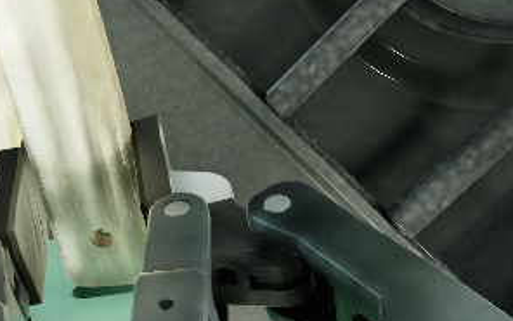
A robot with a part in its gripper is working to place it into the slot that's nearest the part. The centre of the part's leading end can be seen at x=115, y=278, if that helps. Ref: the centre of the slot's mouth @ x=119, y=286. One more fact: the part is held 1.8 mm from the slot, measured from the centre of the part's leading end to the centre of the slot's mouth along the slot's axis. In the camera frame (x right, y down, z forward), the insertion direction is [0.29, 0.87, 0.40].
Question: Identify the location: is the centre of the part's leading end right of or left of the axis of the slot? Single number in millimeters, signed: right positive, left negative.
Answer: -0.2
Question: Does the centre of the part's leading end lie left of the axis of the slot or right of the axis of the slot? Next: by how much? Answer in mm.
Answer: 0.2 mm left
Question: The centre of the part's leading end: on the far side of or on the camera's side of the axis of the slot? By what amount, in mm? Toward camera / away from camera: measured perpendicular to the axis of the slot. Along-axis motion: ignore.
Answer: 1.5 mm to the far side
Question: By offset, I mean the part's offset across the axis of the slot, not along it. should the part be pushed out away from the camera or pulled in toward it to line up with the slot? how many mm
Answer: pulled in toward the camera, 1.5 mm
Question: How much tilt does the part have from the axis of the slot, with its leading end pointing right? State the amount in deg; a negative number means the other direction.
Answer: -0.8
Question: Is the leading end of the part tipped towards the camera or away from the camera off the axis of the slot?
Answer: away
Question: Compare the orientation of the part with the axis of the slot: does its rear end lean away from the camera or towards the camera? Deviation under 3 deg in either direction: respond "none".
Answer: towards
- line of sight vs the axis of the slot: 56.7 deg
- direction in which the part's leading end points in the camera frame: [0.24, 0.76, 0.61]
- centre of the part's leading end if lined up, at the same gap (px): x=117, y=280
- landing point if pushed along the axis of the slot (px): x=117, y=283
